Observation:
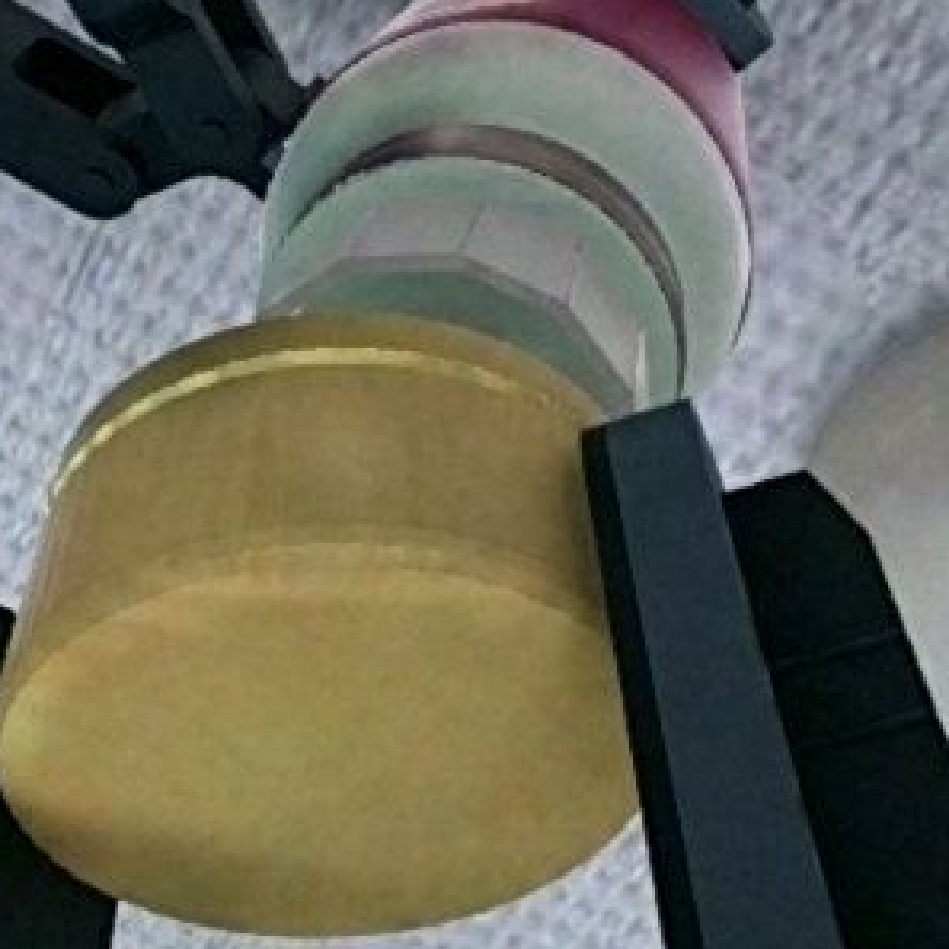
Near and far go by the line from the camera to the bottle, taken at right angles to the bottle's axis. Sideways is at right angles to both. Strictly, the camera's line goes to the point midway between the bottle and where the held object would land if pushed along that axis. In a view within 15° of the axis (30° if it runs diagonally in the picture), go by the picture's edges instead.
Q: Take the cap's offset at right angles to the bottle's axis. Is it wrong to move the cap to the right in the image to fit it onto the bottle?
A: No
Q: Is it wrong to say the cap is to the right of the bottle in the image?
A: Yes
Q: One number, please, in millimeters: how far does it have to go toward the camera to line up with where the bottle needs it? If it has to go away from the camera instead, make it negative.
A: -0.7 mm
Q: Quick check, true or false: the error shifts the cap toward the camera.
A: True
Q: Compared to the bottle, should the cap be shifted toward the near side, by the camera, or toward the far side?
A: Toward the far side, 0.7 mm.
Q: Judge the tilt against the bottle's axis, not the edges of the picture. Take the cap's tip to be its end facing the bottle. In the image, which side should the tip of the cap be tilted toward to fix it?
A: Right
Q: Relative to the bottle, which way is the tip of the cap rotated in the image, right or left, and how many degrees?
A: Left, 16 degrees
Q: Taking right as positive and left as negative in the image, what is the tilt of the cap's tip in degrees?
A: -16°
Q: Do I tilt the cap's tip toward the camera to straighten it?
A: No.
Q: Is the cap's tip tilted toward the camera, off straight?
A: Yes.
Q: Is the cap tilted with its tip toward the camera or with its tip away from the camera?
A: It's tilted 10° with its tip toward the camera.
